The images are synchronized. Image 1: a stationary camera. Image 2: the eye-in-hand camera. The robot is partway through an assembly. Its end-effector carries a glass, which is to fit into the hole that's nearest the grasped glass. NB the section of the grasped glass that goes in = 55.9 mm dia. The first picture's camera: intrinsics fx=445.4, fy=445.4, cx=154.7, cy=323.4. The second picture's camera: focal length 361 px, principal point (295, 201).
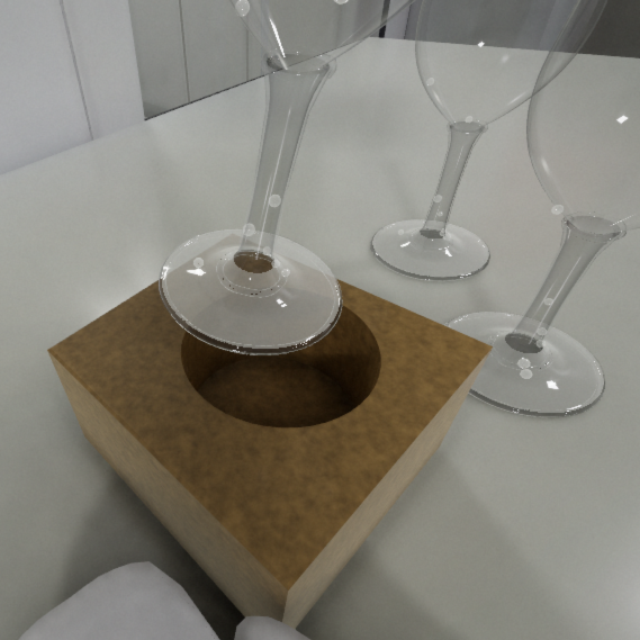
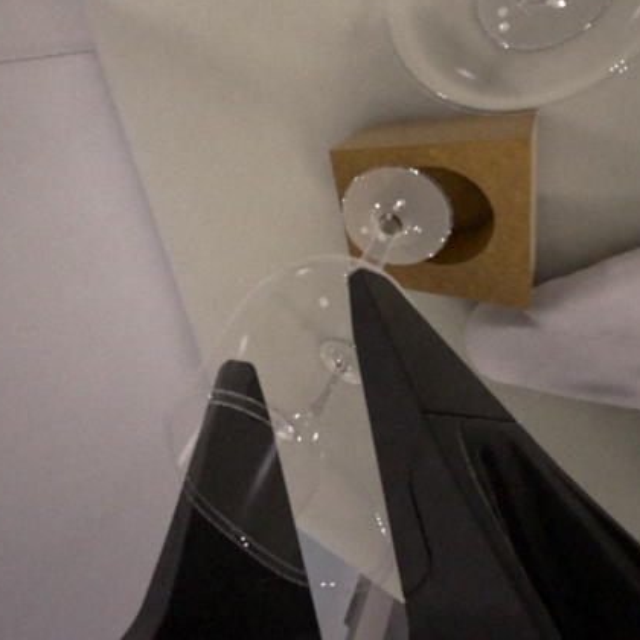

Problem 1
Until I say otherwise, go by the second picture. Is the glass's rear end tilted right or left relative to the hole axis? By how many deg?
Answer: right, 5.8°

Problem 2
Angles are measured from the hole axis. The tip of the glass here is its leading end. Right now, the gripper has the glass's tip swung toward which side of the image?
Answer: Left

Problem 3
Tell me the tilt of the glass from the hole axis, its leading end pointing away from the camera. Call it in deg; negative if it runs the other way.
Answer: 7.7

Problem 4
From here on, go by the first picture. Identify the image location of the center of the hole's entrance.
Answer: (275, 346)

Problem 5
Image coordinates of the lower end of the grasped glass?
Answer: (247, 287)

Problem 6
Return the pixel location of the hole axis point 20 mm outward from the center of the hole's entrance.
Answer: (279, 295)

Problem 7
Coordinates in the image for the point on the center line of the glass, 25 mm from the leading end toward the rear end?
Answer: (262, 220)

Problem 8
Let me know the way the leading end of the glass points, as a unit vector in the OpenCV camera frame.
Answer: [-0.01, 0.67, 0.74]

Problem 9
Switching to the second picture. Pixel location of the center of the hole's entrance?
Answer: (432, 218)

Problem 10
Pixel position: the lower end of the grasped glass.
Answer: (393, 215)

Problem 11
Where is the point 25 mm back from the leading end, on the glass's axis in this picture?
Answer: (384, 237)

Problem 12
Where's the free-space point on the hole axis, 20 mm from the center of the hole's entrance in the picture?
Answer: (421, 237)

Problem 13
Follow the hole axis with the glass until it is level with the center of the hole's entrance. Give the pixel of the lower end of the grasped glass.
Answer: (400, 206)

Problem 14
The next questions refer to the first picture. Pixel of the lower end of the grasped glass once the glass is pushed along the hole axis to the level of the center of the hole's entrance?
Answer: (247, 313)

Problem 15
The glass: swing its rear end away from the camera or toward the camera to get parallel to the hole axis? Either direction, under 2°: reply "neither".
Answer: away

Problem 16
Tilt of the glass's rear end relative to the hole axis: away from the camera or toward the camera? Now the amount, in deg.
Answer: toward, 3.3°
